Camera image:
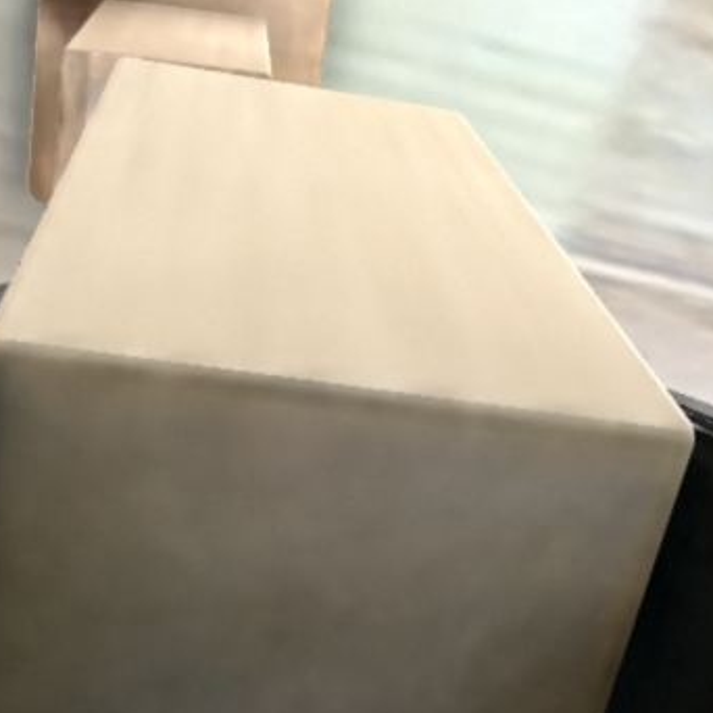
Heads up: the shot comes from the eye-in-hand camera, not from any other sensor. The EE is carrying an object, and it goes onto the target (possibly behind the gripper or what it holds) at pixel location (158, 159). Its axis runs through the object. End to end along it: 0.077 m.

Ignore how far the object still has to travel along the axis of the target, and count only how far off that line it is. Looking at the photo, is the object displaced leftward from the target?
No
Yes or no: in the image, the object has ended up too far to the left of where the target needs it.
No
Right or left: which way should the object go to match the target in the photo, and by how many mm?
Left, 15.9 mm
